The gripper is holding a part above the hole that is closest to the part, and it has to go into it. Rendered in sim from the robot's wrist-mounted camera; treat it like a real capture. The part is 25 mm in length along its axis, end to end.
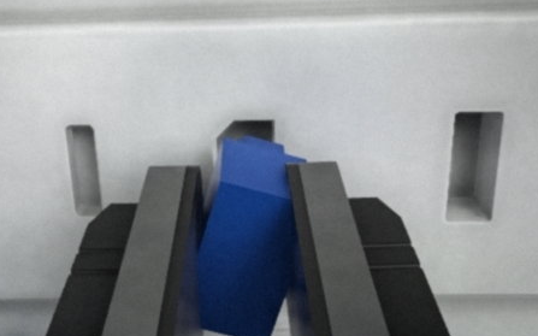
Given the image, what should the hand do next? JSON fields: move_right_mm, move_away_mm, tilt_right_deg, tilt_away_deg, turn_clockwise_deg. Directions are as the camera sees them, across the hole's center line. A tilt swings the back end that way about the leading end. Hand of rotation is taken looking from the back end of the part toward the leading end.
{"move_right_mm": -0.1, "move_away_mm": 0.2, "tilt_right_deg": -1, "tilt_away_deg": 1, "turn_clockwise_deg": 0}
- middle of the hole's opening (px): [243, 174]
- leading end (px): [244, 185]
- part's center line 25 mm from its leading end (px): [244, 265]
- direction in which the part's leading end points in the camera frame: [0.03, -0.36, 0.93]
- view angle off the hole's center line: 24 deg
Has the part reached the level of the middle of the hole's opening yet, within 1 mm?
no
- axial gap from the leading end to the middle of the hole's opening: 4.8 mm
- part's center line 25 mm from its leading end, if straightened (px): [242, 267]
